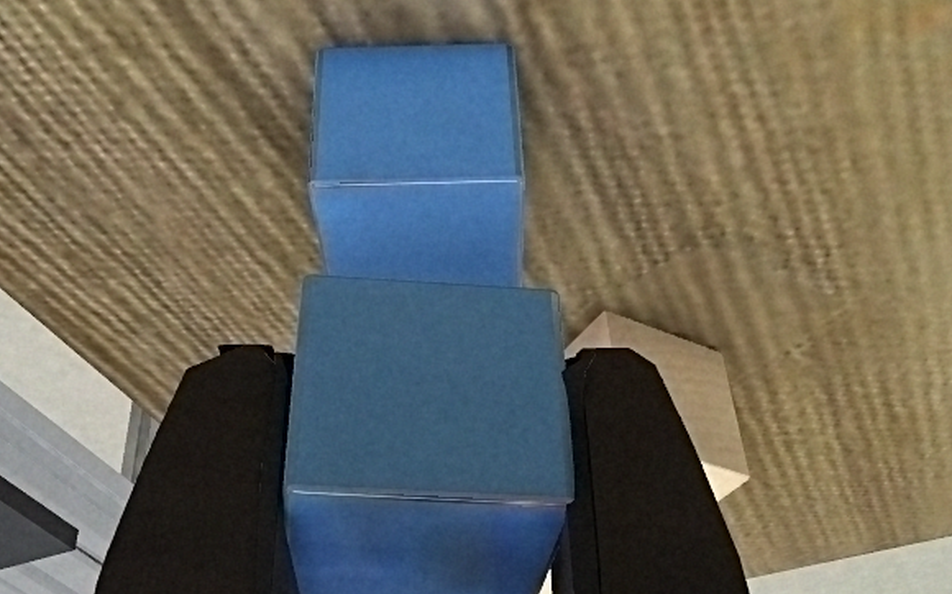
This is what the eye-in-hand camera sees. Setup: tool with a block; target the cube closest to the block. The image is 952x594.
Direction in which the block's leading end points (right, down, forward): [-0.01, -0.79, 0.61]
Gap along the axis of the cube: 26.8 mm
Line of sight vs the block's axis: 51°
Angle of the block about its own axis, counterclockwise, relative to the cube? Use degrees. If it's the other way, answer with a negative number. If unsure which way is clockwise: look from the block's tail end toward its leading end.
-8
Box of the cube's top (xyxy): [306, 176, 526, 326]
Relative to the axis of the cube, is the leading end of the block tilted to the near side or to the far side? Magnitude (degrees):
1° to the far side
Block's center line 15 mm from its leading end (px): (419, 458)
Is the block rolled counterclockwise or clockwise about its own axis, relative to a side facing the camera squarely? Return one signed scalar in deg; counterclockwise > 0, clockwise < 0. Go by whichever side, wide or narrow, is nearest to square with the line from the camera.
-5
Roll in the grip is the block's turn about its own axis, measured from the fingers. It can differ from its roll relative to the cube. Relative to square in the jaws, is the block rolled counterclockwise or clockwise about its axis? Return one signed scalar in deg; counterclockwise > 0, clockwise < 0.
-7
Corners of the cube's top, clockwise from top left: (306, 184), (526, 176), (522, 320), (330, 326)
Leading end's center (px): (420, 357)
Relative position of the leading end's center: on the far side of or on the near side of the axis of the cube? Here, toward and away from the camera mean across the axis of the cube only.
Near side
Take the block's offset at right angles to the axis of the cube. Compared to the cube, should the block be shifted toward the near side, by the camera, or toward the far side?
Toward the far side, 11.3 mm.
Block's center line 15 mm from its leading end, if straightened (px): (421, 459)
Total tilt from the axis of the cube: 1°
